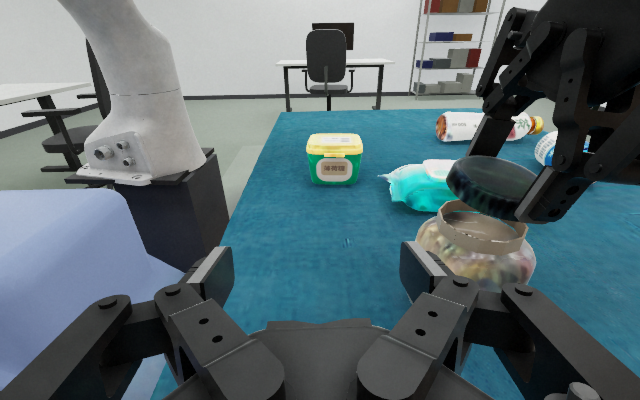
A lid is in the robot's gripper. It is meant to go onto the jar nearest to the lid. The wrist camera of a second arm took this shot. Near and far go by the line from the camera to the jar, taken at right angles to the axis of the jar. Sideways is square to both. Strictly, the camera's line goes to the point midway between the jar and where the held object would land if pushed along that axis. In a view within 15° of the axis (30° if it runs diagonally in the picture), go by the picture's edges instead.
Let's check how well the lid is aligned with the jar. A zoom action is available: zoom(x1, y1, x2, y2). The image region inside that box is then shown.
zoom(400, 120, 580, 300)
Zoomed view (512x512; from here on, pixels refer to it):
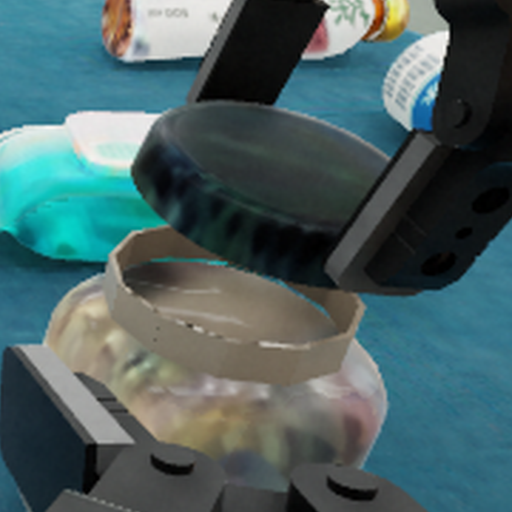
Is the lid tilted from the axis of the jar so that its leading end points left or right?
Left
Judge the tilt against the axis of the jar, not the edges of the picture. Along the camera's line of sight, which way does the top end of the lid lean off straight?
Toward the camera
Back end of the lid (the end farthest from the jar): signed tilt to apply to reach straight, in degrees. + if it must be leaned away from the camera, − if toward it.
2.5°
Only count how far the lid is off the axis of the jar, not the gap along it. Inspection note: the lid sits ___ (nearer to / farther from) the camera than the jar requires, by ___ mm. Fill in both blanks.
Farther from, 7.1 mm
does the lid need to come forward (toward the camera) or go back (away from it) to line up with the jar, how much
forward, 7.1 mm
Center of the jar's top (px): [231, 278]
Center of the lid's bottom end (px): [260, 205]
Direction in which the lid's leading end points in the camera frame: [-0.13, 0.78, 0.61]
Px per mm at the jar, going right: 4.2
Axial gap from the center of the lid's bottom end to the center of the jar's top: 1.96 cm
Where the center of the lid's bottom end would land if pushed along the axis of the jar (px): [240, 268]
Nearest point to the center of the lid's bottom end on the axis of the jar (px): [250, 214]
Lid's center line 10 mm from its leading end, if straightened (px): [271, 170]
